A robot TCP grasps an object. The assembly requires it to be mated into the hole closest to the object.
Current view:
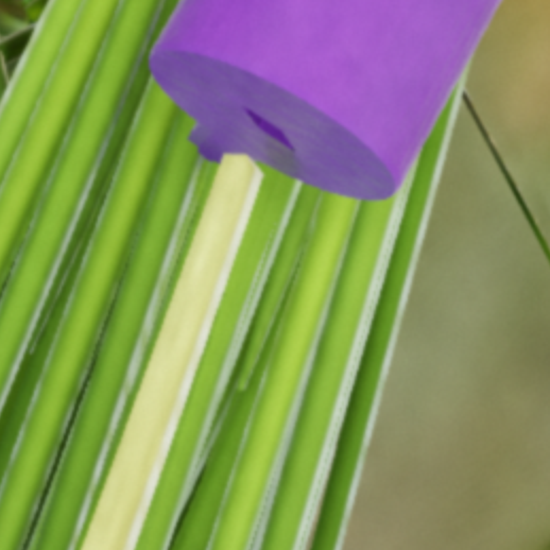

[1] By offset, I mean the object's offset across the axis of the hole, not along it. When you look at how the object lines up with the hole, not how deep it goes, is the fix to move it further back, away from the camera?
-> Yes
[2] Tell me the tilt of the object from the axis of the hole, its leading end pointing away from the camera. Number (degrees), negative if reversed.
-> 2
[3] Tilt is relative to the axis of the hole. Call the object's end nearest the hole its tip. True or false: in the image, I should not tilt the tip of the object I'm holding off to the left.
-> True
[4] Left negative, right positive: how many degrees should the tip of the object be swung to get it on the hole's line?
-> 8°
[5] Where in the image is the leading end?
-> (247, 155)
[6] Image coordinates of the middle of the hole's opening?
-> (269, 129)
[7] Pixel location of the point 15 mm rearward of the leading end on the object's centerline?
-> (180, 329)
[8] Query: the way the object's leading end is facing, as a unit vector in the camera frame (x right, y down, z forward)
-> [0.36, -0.92, 0.13]
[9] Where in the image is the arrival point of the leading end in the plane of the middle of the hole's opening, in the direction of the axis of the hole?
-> (278, 100)
